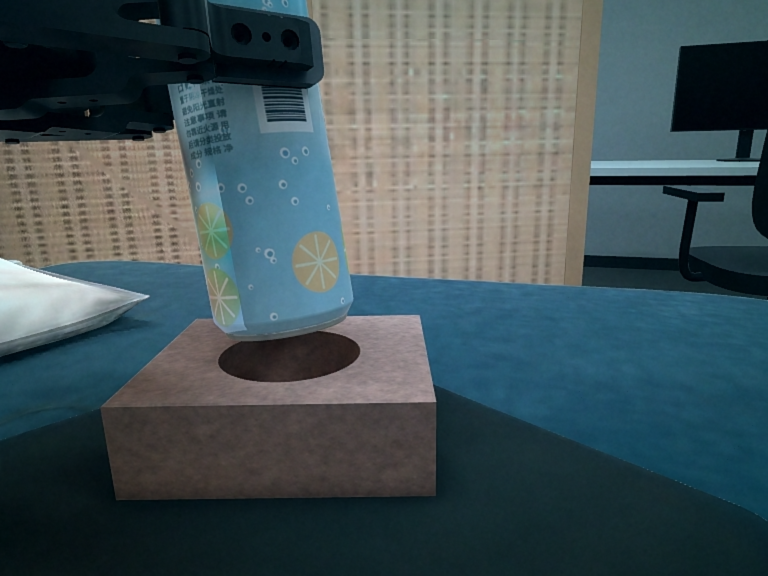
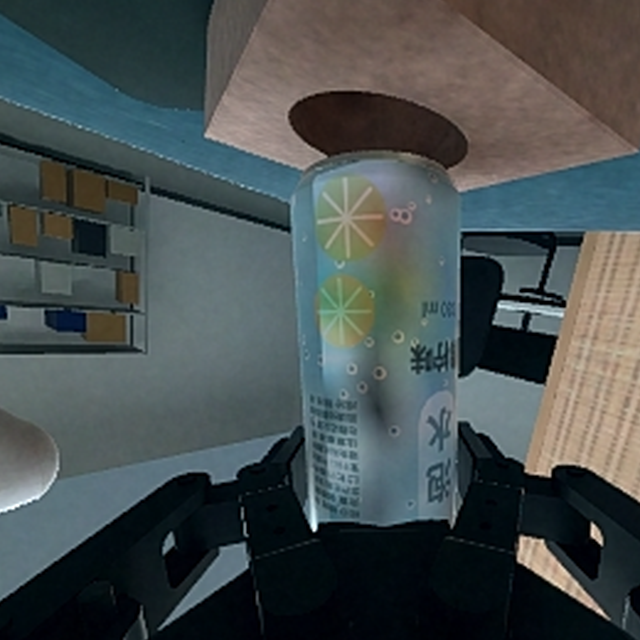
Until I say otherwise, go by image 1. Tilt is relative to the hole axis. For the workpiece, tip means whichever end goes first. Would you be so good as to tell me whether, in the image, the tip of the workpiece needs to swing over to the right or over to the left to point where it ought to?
It needs to swing 5° over to the left.
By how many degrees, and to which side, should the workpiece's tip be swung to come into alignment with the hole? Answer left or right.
5 degrees, left
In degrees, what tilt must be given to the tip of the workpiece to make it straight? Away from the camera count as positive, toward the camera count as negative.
+8°
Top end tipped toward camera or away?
away
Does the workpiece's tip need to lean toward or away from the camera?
It needs to lean away from the camera.
